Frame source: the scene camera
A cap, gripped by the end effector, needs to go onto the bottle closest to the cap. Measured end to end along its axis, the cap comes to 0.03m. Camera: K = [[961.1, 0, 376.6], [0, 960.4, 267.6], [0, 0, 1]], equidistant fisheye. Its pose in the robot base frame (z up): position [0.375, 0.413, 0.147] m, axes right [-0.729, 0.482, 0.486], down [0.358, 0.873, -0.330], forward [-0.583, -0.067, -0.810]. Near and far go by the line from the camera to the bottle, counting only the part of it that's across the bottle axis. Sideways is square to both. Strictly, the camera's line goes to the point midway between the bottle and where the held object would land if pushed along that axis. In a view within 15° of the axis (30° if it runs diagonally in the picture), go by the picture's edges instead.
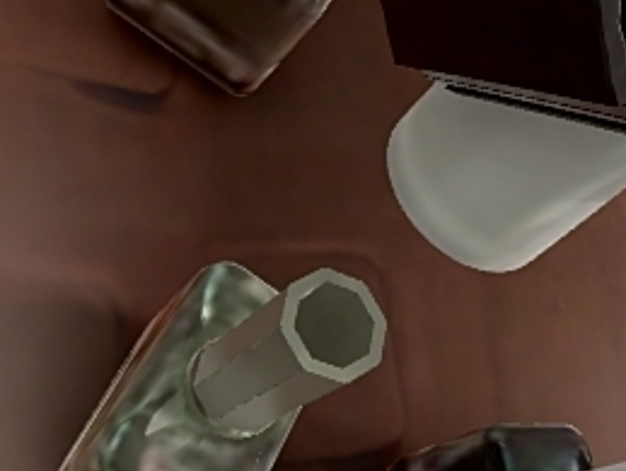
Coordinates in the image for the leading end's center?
(470, 185)
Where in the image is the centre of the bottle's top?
(334, 324)
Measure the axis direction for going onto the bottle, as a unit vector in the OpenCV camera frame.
[-0.49, 0.33, 0.81]
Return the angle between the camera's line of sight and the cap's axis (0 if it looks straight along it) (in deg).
48.5°
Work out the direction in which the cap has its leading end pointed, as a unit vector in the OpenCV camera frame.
[-0.49, 0.44, 0.75]
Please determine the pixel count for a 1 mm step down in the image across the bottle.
9.9
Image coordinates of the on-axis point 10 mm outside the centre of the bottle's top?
(383, 294)
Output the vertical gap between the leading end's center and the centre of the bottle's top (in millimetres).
23 mm
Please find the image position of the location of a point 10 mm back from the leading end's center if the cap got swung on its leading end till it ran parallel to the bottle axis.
(543, 134)
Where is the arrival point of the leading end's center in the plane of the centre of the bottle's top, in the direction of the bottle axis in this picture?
(343, 275)
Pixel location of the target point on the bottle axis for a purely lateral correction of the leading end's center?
(463, 244)
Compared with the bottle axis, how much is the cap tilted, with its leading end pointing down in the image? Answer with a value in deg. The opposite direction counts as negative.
5.4
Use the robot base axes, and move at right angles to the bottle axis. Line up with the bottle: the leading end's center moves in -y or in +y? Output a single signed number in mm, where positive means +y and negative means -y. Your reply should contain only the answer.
4
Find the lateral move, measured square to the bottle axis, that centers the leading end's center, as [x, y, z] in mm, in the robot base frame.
[3.8, 4.1, 0.0]
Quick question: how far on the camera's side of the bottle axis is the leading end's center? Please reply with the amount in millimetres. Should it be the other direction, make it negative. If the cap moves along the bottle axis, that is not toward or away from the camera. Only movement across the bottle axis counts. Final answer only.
-4
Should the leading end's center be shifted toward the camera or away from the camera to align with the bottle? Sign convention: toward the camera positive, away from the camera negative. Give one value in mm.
4
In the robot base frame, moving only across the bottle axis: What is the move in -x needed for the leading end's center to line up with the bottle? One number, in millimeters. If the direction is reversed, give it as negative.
-4
